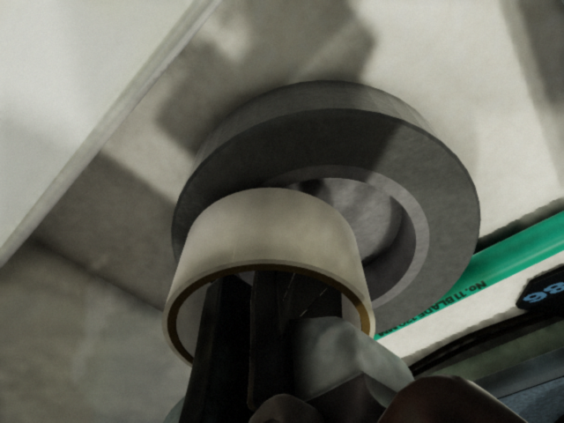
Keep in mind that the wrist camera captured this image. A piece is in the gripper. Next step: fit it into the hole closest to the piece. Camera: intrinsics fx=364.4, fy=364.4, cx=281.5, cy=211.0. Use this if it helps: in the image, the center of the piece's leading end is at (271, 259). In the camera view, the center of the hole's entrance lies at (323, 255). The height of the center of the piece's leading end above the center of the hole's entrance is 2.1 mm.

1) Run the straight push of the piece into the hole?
Not yet. Shift the piece 13.9 mm to the right and 1.8 mm further from the camera. Then slide it straight in.
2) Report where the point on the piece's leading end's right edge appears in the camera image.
(357, 255)
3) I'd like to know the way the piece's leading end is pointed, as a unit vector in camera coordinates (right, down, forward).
[0.00, -0.60, 0.80]
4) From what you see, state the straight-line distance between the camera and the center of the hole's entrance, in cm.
9.9 cm
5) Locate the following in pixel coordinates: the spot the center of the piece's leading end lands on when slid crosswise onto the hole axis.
(324, 261)
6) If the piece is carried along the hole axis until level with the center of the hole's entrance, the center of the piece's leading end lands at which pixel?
(271, 253)
